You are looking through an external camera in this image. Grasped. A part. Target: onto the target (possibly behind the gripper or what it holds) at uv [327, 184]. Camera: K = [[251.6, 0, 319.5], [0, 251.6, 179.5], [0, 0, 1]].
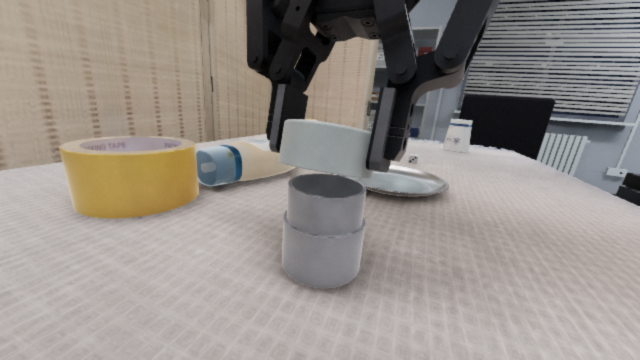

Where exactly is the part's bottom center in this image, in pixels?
[325, 169]
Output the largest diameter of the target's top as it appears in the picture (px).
79 px
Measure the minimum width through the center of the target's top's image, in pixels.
24 px
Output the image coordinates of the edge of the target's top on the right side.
[366, 187]
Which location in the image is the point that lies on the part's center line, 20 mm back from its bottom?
[331, 133]
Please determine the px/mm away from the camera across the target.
0.5
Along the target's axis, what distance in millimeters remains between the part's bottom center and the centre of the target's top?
10 mm
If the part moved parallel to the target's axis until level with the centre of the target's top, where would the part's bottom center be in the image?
[323, 186]
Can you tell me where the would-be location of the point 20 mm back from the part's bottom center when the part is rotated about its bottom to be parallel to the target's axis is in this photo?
[328, 132]
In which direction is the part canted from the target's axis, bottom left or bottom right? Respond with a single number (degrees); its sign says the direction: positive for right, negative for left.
-5
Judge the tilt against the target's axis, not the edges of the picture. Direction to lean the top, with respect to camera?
Toward the camera.
